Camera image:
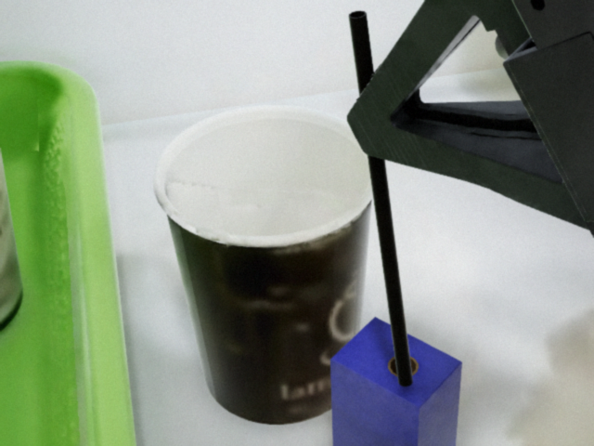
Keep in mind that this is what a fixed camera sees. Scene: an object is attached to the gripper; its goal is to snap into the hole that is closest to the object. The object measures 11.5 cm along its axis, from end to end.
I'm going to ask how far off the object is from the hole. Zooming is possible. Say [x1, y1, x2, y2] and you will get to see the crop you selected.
[310, 276, 480, 446]
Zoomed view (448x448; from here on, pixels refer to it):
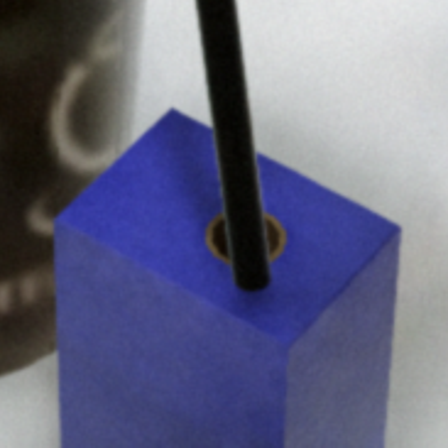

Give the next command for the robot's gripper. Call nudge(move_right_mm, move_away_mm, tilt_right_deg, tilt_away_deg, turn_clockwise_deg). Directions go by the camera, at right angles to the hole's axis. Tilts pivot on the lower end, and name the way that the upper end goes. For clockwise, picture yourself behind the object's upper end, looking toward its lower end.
nudge(-0.9, 8.4, 7, -5, 0)
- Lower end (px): [252, 278]
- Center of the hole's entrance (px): [245, 237]
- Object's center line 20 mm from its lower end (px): [234, 138]
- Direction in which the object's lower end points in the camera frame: [0.15, 0.82, 0.55]
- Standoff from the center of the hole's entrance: 2.4 mm
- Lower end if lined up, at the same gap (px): [246, 222]
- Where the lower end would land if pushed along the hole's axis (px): [251, 293]
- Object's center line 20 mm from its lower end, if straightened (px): [256, 150]
